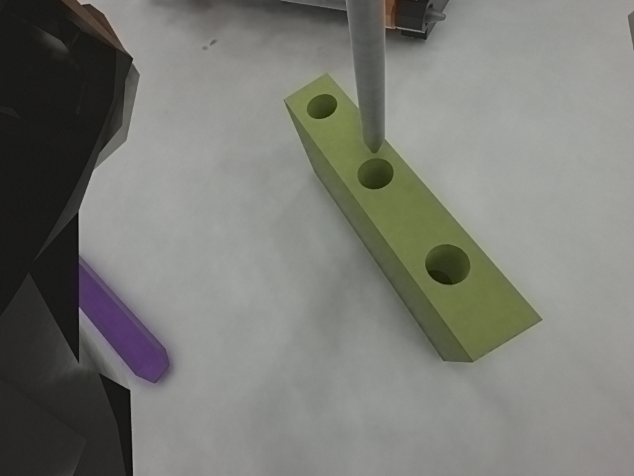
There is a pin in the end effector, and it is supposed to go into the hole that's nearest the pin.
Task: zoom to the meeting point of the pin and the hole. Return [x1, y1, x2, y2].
[310, 60, 470, 220]
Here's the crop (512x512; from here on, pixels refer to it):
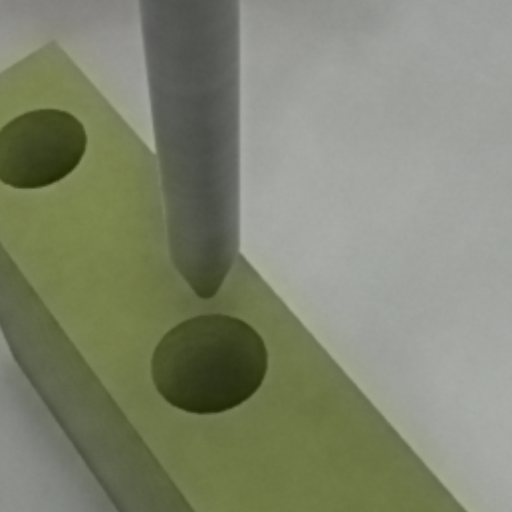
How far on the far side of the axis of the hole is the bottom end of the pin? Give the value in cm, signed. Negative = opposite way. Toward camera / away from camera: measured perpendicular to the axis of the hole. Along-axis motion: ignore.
0.67
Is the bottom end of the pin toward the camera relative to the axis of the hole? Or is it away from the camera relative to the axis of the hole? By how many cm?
Away, 0.67 cm
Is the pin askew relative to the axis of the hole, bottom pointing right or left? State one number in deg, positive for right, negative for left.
-1
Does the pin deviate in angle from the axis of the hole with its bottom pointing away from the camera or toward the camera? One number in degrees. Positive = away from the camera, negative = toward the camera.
5
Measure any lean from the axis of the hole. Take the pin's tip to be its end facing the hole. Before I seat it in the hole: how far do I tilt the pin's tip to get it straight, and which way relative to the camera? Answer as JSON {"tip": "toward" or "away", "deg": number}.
{"tip": "toward", "deg": 5}
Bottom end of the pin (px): (206, 289)
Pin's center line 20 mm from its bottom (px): (197, 142)
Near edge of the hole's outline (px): (213, 413)
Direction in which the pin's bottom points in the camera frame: [0.21, 0.26, 0.94]
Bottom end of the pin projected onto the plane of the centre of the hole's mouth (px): (207, 300)
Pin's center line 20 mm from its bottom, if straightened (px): (190, 122)
